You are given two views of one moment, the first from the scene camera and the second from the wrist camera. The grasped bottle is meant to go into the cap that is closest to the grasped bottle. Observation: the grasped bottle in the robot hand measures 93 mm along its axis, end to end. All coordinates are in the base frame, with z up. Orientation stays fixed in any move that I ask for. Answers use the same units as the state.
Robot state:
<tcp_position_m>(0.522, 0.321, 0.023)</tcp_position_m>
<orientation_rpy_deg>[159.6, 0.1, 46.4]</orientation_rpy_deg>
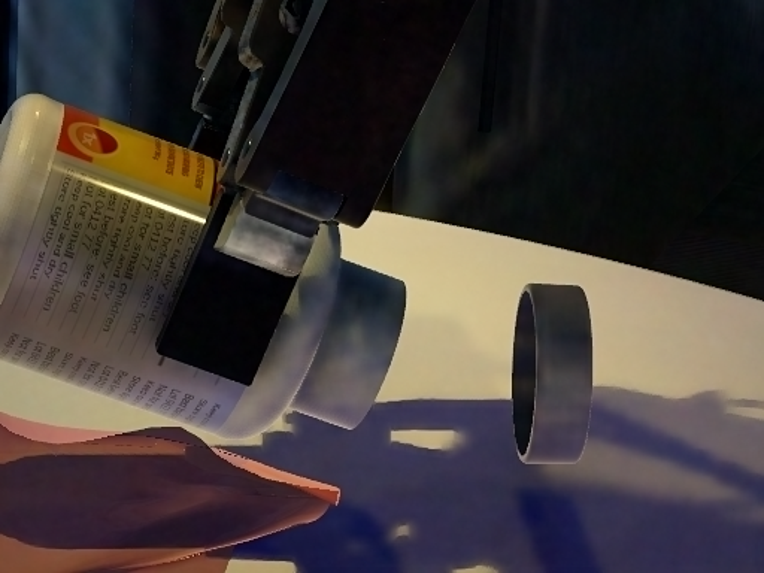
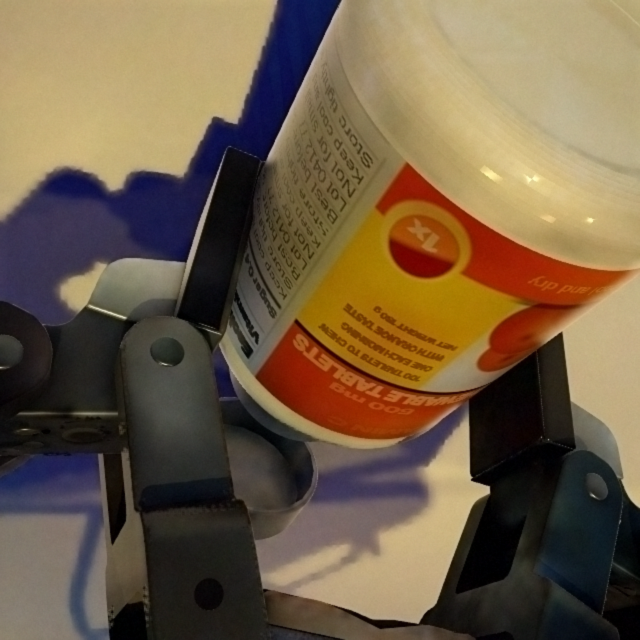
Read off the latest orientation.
[159.6, 0.1, 46.4]

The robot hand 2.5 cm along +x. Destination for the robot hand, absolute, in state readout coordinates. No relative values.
(0.547, 0.321, 0.023)
